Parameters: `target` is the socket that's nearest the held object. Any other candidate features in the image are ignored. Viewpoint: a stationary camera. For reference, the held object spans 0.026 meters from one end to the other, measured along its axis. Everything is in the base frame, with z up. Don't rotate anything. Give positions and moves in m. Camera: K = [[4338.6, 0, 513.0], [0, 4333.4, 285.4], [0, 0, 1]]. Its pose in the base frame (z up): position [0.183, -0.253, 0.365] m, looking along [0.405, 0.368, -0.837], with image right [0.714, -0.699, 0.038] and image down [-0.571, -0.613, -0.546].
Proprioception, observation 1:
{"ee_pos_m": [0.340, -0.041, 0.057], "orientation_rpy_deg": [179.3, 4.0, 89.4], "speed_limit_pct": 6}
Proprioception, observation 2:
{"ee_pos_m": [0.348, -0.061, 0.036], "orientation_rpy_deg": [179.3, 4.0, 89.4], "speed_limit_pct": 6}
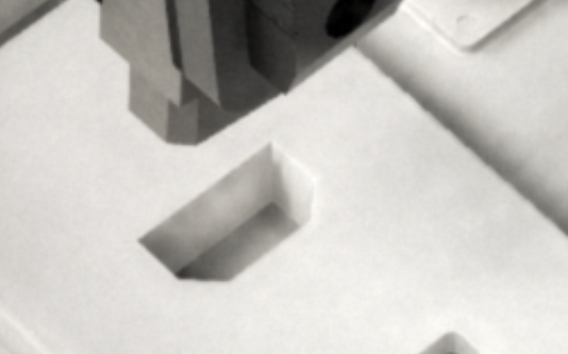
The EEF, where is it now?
[0.348, -0.061, 0.036]
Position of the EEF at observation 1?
[0.340, -0.041, 0.057]
